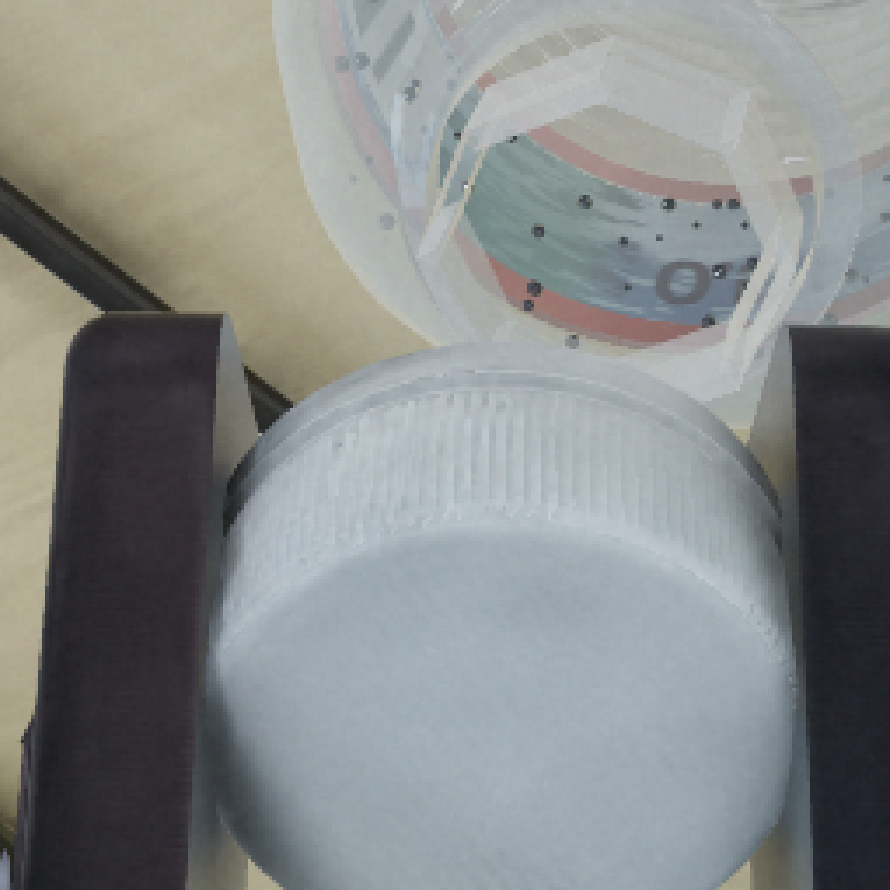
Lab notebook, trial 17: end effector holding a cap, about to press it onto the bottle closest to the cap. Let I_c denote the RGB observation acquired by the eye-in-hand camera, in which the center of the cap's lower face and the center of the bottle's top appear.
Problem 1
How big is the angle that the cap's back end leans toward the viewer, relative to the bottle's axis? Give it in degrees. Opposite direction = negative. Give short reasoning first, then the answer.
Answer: Leading end at (498, 588)
10 mm back along its center line: (498, 727)
If it were straight, that would be at (461, 703)
The difference has a component of 13.5 px away from the viewer
At about 17.98 px/mm, that's 13.5 / 17.98 = 0.8 mm
Its back end leans asin(0.8 / 10) = 5° that way, so its leading end points toward the viewer
Answer: -5
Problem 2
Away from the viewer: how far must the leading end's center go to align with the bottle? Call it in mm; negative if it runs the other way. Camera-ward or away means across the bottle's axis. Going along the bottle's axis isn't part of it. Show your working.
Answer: Leading end at (498, 588), bottle at (602, 263)
Gap along the axis ≈ 34.6 mm
Pushed straight on, it lands at (593, 298)
Its miss has a component of 35.8 px away from the viewer
Scale that way ≈ 14.85 px/mm
Offset = 35.8 / 14.85 = 2.4 mm
Answer: -2.4
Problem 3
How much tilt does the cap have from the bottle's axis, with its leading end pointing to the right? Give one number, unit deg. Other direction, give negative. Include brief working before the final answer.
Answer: Leading end at (498, 588)
10 mm back along its center line: (498, 727)
If it were straight, that would be at (461, 703)
The difference has a component of 42.8 px to the right
At about 22.26 px/mm, that's 42.8 / 22.26 = 1.9 mm
Its back end leans asin(1.9 / 10) = 11° that way, so its leading end points to the left
Answer: -11
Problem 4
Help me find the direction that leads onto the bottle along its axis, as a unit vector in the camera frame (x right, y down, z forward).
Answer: [0.19, -0.50, 0.85]
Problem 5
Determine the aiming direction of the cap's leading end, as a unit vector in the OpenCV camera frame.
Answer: [0.02, -0.61, 0.80]
